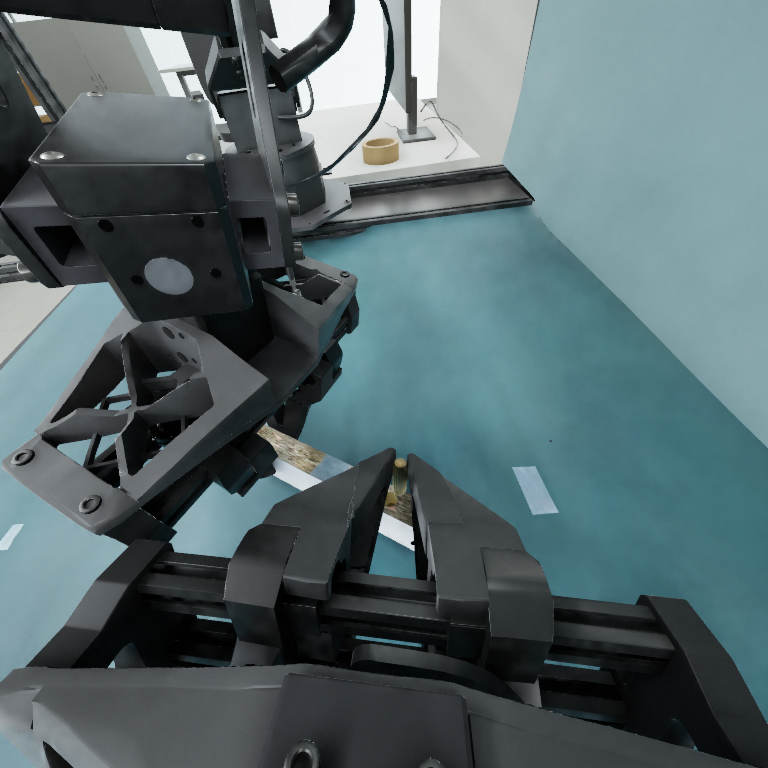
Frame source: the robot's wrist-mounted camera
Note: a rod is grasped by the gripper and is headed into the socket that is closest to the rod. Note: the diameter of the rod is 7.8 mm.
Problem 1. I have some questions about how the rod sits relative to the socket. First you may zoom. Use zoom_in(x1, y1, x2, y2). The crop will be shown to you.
zoom_in(350, 440, 450, 540)
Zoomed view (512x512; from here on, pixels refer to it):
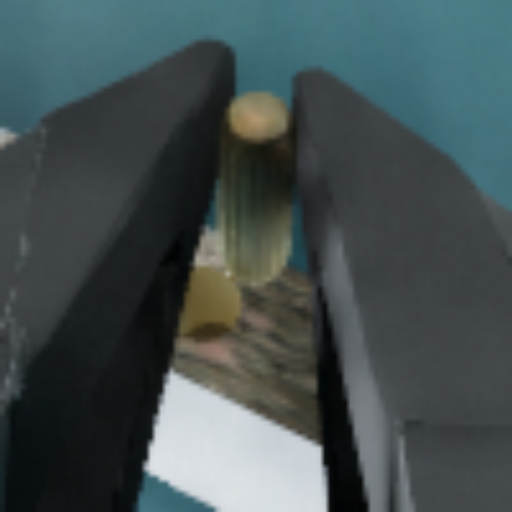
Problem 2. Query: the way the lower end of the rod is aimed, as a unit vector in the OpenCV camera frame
[0.01, 0.78, 0.62]
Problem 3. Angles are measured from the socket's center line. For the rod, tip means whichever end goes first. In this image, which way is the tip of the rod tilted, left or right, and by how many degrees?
Left, 5.1 degrees
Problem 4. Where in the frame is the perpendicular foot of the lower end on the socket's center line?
(201, 290)
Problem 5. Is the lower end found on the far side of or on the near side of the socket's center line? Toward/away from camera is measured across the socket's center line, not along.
far side
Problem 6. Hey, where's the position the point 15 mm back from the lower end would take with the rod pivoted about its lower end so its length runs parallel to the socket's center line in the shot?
(247, 202)
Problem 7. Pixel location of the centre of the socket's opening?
(203, 303)
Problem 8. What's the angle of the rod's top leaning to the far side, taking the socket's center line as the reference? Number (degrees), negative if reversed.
10.8
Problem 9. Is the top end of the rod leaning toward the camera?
No
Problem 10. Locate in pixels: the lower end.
(253, 259)
